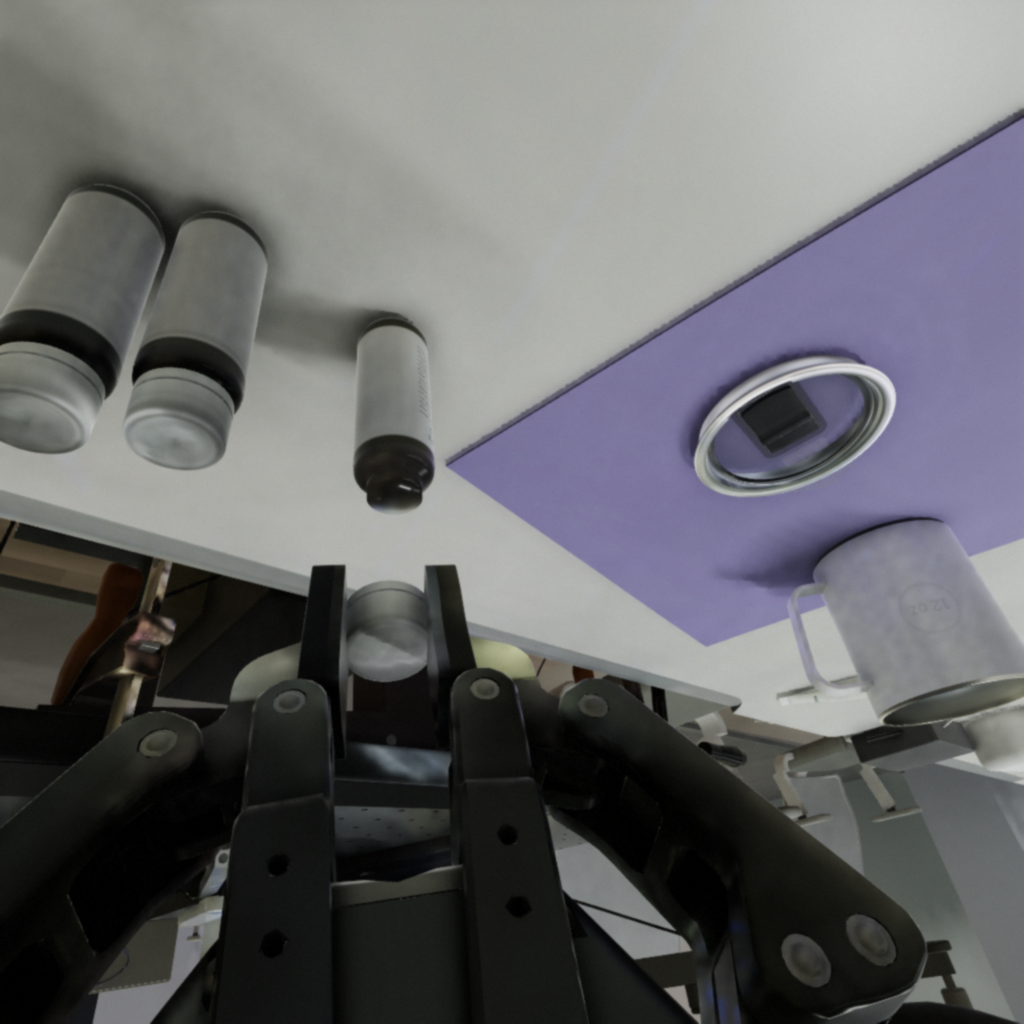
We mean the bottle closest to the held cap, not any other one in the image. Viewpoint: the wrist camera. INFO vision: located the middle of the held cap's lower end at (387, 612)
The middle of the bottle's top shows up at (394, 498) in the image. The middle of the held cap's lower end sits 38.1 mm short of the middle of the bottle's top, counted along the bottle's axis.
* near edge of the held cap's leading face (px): (387, 579)
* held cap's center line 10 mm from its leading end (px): (388, 641)
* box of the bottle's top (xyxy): [366, 481, 422, 514]
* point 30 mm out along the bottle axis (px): (396, 590)
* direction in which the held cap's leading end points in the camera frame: [-0.18, -0.56, 0.81]
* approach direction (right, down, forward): [-0.12, -0.82, 0.57]
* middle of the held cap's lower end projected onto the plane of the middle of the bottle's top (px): (387, 490)
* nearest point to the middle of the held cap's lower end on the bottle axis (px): (396, 618)
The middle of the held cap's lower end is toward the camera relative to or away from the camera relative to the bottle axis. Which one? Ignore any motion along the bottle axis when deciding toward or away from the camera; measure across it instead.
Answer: toward
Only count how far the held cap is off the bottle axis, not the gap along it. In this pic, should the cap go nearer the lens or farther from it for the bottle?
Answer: Farther
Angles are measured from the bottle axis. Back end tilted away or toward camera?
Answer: toward
